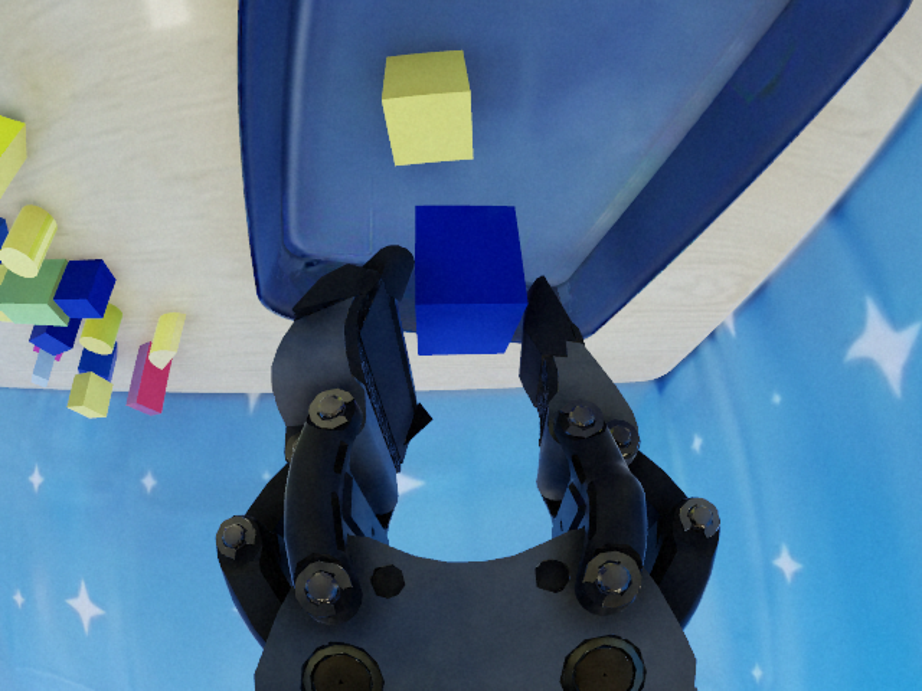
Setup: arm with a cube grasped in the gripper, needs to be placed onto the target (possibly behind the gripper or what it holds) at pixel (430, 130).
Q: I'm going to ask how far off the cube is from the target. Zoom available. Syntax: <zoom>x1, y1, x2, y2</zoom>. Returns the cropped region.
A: <zoom>240, 0, 620, 380</zoom>
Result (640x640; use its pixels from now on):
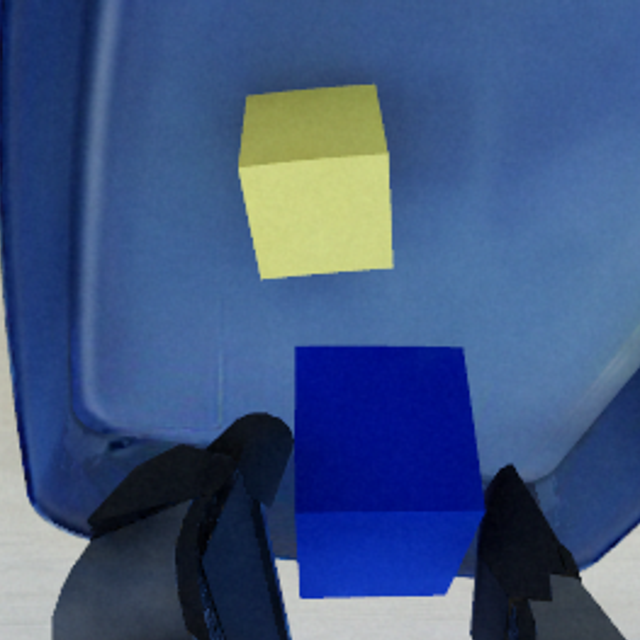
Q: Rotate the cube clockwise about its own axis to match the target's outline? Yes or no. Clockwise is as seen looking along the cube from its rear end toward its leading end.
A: No
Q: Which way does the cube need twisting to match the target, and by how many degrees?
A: Counterclockwise, 6°
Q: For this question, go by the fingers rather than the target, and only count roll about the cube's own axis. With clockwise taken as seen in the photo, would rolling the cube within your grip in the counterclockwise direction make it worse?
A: No
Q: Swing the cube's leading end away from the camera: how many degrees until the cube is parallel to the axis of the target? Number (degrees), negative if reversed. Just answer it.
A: 6
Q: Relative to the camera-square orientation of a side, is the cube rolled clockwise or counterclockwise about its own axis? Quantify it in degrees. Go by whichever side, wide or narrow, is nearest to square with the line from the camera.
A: Clockwise, 6°
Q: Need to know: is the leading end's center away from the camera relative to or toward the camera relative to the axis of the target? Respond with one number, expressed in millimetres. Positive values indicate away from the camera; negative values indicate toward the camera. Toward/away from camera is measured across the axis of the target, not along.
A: 16.5
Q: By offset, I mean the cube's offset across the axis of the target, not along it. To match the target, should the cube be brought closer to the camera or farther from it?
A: Closer
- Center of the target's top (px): (320, 219)
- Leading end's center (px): (372, 407)
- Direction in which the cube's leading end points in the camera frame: [-0.05, -0.93, 0.36]
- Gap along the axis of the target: 35.8 mm
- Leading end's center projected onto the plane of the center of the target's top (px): (362, 280)
